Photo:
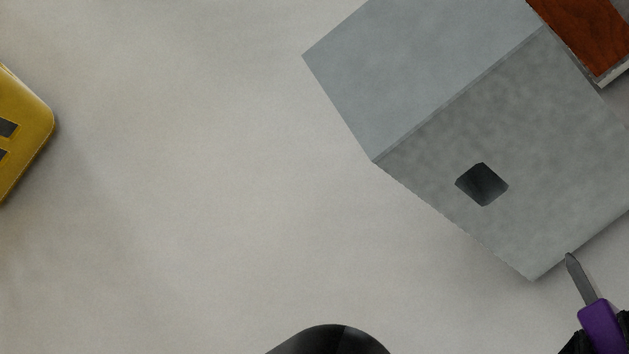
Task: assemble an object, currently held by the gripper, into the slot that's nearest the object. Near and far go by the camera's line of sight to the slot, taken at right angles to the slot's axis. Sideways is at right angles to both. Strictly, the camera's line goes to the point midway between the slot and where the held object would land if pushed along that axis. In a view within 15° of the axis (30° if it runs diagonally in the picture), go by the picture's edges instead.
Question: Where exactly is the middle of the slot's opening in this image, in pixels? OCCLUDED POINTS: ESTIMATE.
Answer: (482, 185)
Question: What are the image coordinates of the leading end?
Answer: (570, 256)
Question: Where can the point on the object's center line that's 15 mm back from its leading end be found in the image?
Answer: (596, 304)
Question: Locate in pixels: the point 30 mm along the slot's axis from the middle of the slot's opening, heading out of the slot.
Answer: (540, 267)
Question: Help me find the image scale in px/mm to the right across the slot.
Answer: 3.6
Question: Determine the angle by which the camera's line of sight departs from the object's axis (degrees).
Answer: 68
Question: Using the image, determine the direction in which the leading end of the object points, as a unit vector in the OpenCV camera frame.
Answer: [-0.36, -0.79, 0.49]
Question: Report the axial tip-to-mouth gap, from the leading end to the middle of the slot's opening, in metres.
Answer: 0.0328
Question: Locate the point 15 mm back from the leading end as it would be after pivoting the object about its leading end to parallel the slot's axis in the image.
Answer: (602, 300)
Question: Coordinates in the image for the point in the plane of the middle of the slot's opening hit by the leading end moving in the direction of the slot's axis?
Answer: (505, 166)
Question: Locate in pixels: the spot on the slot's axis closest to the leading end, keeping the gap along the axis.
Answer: (546, 275)
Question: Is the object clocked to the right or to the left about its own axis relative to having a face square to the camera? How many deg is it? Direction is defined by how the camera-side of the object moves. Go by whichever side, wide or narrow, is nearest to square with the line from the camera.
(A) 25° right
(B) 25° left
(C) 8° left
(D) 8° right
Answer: C
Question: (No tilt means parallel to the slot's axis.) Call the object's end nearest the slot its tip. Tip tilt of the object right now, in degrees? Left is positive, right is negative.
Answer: -7°
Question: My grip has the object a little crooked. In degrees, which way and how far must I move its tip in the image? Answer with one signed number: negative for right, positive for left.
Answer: 7°
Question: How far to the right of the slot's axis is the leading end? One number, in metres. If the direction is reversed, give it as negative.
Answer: 0.0081
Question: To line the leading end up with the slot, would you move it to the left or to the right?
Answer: left
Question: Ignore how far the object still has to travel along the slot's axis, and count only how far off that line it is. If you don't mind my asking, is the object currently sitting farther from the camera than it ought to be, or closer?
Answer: closer
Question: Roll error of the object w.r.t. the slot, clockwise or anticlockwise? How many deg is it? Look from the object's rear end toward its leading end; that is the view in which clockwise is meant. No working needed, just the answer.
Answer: 0°
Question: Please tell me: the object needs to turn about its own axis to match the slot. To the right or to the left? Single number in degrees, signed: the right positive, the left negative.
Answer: 0
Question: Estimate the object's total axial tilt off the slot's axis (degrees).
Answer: 7
